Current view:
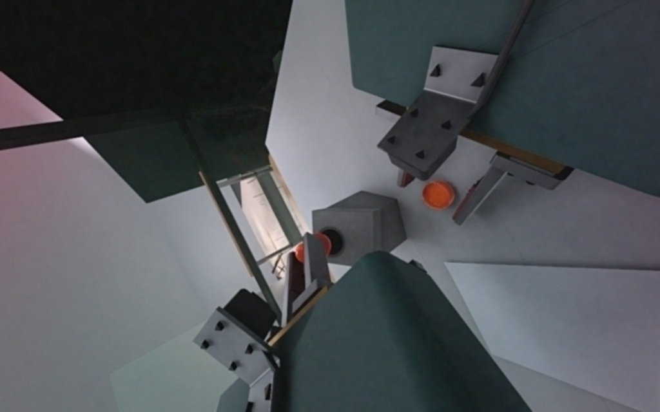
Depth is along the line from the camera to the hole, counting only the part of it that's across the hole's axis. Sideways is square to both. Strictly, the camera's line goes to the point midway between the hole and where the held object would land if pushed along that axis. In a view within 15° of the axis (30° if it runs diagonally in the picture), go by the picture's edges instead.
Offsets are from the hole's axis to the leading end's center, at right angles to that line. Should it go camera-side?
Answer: Yes.
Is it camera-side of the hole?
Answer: No.
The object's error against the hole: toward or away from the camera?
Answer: Away
